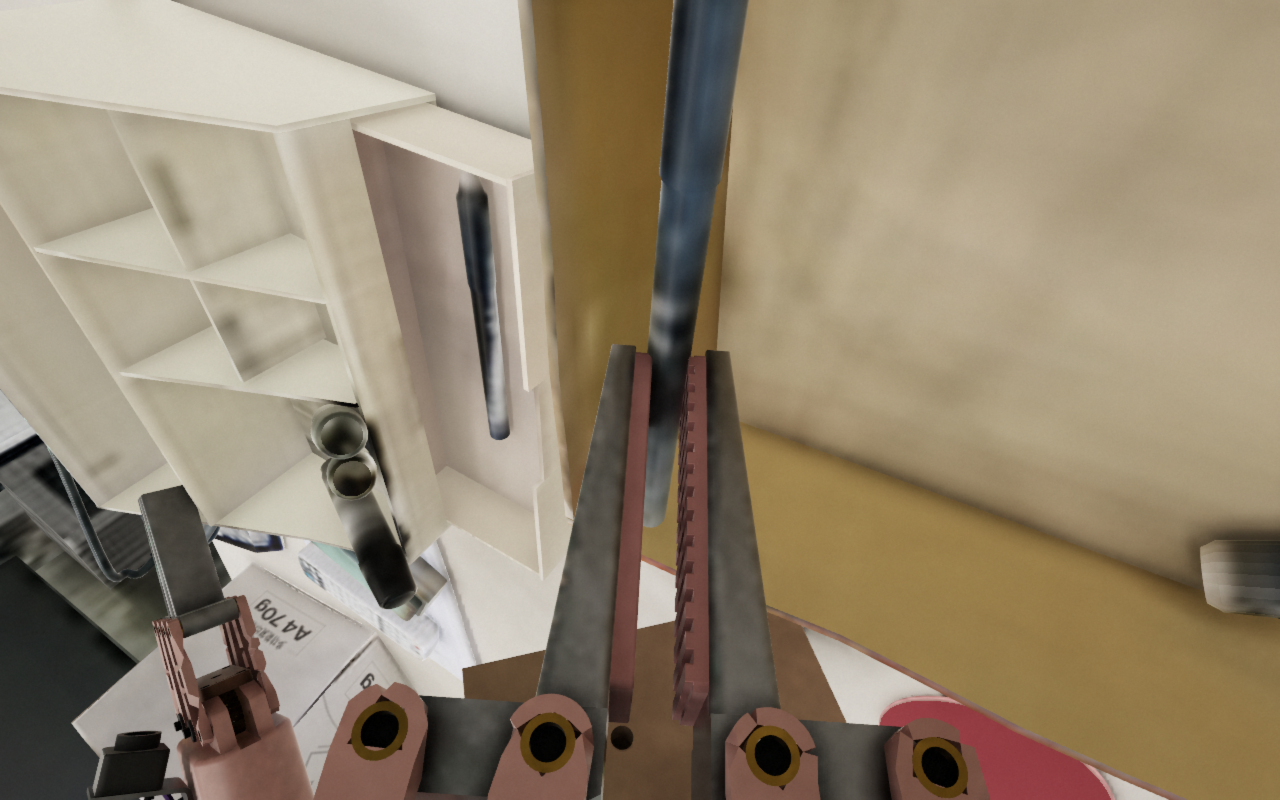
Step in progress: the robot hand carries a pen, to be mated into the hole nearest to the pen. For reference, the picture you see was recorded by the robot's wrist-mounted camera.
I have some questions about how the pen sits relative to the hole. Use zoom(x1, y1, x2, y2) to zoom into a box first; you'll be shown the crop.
zoom(380, 390, 790, 800)
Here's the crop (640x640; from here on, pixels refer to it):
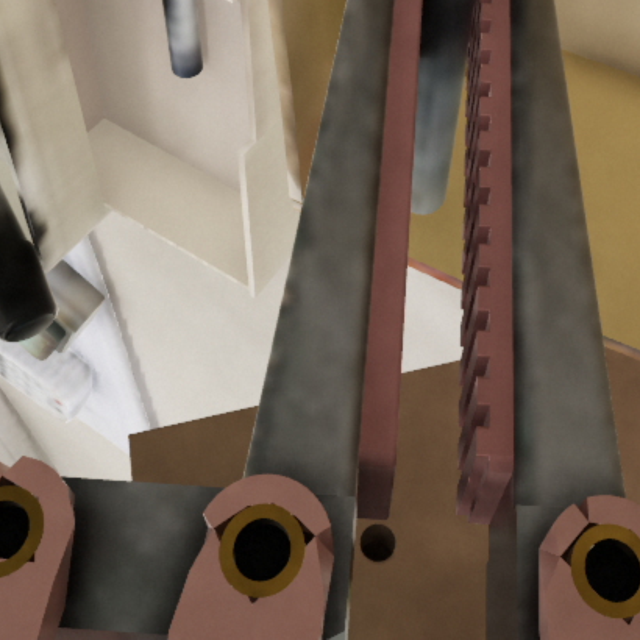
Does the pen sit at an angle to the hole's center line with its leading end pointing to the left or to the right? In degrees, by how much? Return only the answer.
0°
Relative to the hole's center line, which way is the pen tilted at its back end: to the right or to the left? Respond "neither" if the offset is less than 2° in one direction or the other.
neither
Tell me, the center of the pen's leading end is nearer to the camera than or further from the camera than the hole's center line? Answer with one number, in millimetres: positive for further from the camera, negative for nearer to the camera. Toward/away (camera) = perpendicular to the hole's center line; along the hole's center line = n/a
9
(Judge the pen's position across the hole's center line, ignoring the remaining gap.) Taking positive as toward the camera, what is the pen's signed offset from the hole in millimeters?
-9 mm
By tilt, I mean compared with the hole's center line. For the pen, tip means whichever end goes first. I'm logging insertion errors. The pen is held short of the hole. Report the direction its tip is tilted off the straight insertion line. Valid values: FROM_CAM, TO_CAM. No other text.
FROM_CAM
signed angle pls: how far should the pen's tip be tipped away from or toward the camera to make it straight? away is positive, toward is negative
-6°
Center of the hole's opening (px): (377, 542)
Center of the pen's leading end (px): (420, 196)
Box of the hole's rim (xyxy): [359, 523, 395, 561]
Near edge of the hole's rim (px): (375, 561)
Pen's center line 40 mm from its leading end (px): (439, 40)
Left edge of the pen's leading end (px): (396, 192)
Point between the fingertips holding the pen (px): (447, 8)
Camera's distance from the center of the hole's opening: 27.5 cm
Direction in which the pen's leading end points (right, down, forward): [-0.05, 0.63, 0.77]
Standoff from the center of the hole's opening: 125 mm
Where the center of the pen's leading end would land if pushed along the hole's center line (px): (381, 503)
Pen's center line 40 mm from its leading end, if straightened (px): (444, 14)
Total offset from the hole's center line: 9 mm
